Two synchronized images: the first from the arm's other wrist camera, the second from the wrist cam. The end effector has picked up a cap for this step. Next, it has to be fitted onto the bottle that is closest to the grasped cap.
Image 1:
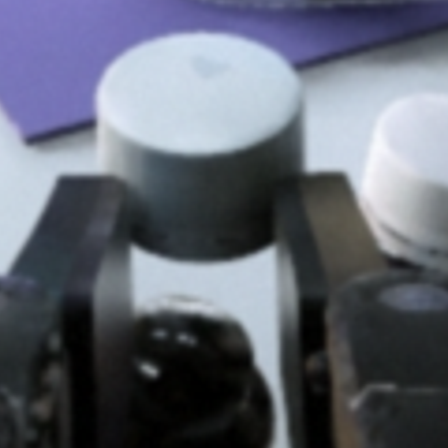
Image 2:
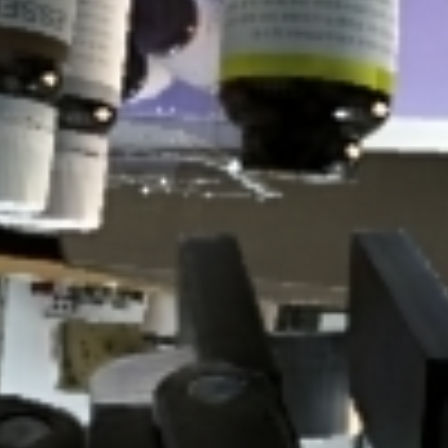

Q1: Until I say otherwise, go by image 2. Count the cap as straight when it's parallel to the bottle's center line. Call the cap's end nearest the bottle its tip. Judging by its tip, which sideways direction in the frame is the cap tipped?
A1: Left
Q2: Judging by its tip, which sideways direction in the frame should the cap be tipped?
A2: Right
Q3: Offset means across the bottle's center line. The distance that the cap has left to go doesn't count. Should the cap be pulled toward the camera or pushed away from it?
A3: pulled
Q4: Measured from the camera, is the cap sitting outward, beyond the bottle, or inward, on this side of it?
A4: Outward
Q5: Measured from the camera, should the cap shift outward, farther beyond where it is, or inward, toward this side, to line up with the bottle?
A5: Inward
